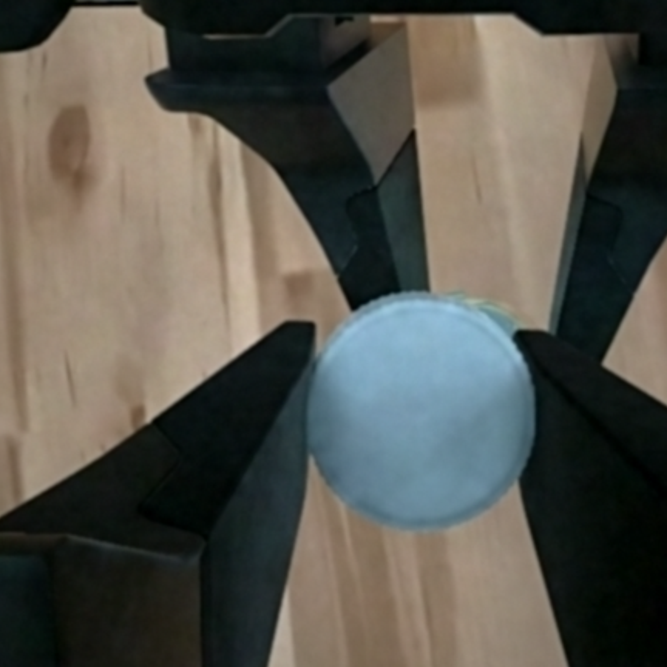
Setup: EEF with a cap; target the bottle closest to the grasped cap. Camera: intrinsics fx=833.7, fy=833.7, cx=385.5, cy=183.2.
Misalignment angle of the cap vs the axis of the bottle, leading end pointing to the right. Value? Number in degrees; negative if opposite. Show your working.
Leading end at (417, 401)
10 mm back along its center line: (423, 424)
If it were straight, that would be at (404, 411)
The difference has a component of 19.1 px to the right
At about 9.23 px/mm, that's 19.1 / 9.23 = 2.1 mm
Its rear end leans asin(2.1 / 10) = 12° that way, so its leading end points to the left
Final answer: -12

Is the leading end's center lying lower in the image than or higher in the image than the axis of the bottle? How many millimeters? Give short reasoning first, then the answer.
Leading end at (417, 401), bottle at (464, 383)
Gap along the axis ≈ 14.1 mm
Pushed straight on, it lands at (432, 390)
Its miss has a component of 7.5 px toward the bottom of the picture
Scale that way ≈ 7.58 px/mm
Offset = 7.5 / 7.58 = 1.0 mm
Final answer: 1.0 mm lower

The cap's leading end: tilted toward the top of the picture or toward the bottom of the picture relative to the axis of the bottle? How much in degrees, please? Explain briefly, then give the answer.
Leading end at (417, 401)
10 mm back along its center line: (423, 424)
If it were straight, that would be at (404, 411)
The difference has a component of 13.3 px toward the bottom of the picture
At about 9.61 px/mm, that's 13.3 / 9.61 = 1.4 mm
Its rear end leans asin(1.4 / 10) = 8° that way, so its leading end points toward the top of the picture
Final answer: 8° up

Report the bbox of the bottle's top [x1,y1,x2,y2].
[382, 298, 550, 469]

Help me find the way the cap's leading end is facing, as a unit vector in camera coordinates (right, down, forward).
[-0.03, 0.01, 1.00]
